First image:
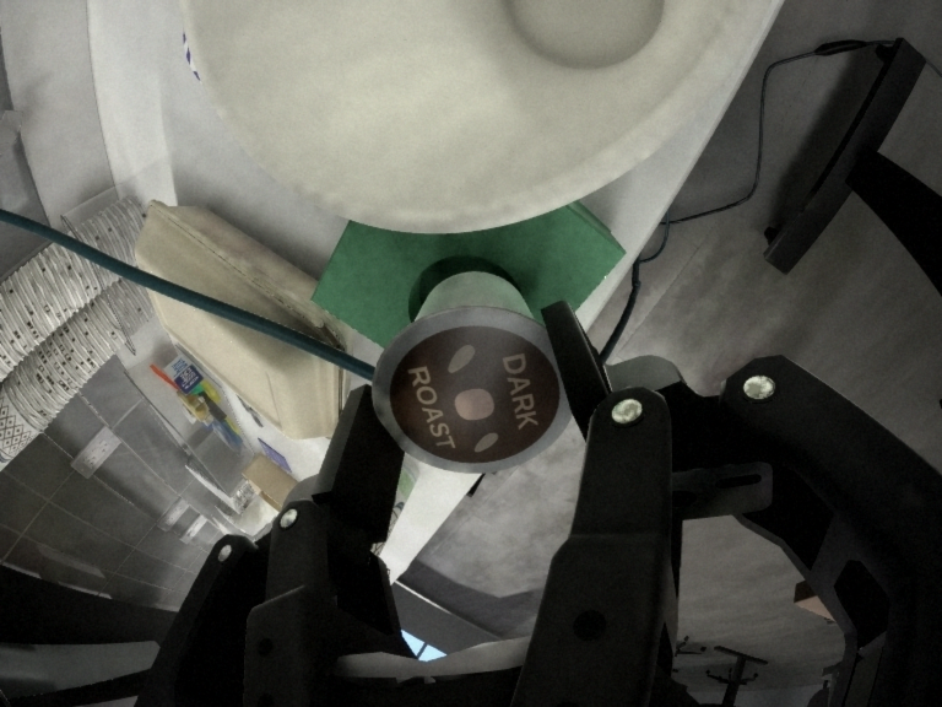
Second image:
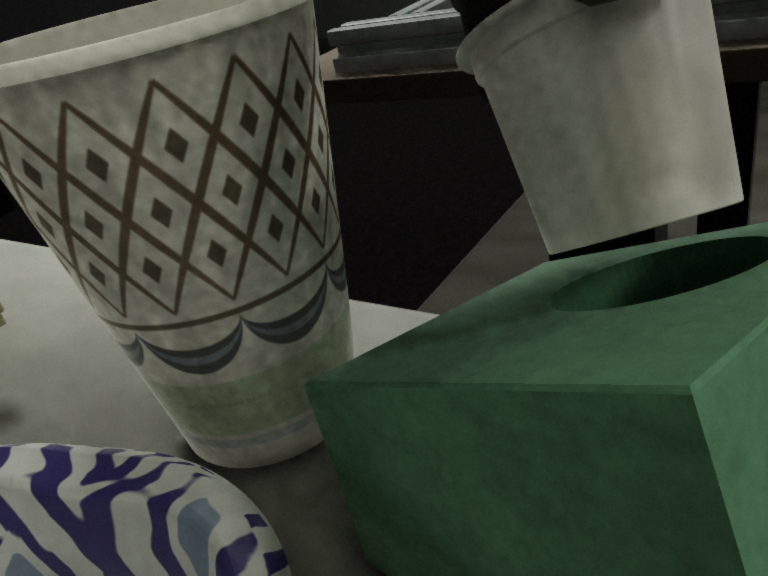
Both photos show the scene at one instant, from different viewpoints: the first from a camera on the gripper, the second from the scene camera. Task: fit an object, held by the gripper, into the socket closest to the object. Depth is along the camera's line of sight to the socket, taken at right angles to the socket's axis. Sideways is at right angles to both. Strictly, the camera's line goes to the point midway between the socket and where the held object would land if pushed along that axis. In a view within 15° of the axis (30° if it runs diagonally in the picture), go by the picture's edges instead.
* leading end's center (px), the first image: x=474, y=322
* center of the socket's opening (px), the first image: x=465, y=312
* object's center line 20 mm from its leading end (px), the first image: x=474, y=352
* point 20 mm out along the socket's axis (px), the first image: x=456, y=338
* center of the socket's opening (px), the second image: x=655, y=272
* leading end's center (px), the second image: x=641, y=229
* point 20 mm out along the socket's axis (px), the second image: x=626, y=173
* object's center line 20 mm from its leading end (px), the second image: x=613, y=132
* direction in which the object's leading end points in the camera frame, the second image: [0.28, 0.96, 0.00]
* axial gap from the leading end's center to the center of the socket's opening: 8.3 mm
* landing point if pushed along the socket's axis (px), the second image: x=653, y=268
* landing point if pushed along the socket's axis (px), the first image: x=477, y=312
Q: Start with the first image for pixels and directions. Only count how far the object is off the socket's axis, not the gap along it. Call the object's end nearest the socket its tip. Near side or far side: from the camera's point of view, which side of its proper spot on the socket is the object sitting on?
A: Near side
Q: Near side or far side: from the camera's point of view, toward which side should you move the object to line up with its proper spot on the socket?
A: Far side
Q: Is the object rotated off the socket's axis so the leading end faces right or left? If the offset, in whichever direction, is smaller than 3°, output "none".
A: left
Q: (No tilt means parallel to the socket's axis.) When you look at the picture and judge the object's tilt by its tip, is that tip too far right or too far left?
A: The tip is too far left.
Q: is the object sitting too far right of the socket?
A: yes
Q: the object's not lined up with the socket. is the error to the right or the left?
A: to the right
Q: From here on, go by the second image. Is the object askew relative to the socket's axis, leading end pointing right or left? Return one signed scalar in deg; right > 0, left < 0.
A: -0.6
